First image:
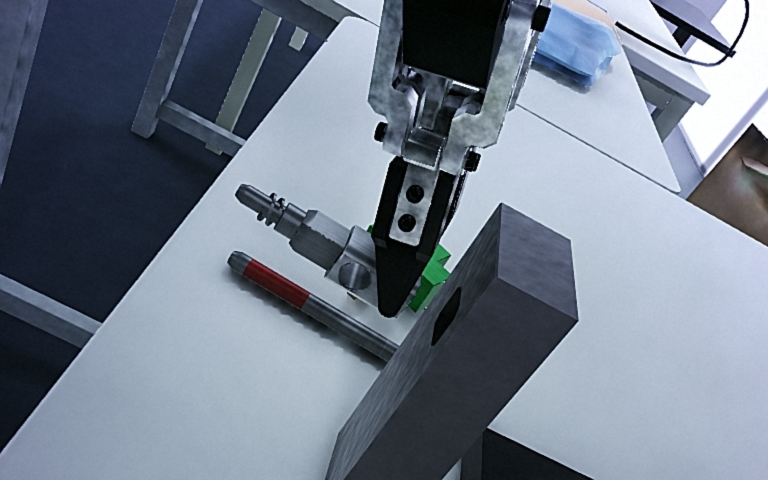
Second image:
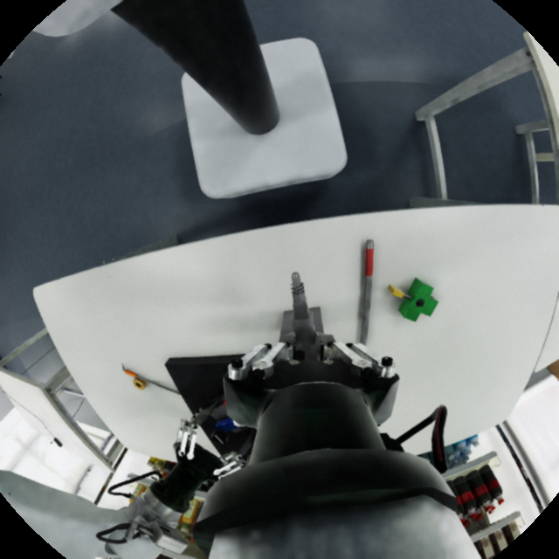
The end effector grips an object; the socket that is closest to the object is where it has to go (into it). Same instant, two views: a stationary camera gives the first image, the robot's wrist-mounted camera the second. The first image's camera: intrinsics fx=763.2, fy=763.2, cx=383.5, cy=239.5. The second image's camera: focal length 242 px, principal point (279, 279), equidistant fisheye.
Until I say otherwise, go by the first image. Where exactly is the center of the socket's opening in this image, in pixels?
(446, 315)
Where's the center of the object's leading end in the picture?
(409, 293)
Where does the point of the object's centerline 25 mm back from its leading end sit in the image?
(349, 256)
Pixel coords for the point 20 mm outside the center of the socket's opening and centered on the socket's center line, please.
(394, 288)
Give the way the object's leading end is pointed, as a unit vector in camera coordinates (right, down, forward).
[0.84, 0.52, 0.15]
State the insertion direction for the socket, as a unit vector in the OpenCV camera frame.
[0.88, 0.47, 0.11]
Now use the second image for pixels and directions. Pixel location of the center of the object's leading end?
(306, 340)
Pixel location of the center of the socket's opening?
(294, 356)
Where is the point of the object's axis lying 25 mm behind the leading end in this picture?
(302, 318)
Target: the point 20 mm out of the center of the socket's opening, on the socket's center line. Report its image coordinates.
(291, 339)
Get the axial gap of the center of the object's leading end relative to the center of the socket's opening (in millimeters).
12.5 mm
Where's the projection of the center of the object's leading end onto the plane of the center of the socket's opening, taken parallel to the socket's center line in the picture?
(307, 350)
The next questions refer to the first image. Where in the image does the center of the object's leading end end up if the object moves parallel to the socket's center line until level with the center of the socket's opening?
(439, 309)
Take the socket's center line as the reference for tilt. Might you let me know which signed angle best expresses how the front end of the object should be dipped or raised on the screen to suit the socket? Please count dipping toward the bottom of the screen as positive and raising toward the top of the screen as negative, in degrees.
-3.4°
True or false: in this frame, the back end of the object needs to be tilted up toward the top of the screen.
False
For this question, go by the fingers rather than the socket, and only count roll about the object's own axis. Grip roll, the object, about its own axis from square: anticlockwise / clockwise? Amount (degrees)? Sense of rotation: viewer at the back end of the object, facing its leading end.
Clockwise, 1.5°
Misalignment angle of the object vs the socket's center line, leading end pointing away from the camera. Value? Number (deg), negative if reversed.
2.6
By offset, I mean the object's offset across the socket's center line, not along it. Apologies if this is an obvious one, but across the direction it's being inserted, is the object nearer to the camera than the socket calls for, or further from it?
further
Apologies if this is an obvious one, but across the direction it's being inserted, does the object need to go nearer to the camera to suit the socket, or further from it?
nearer
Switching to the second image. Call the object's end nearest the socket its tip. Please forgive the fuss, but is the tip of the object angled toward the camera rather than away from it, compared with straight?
No
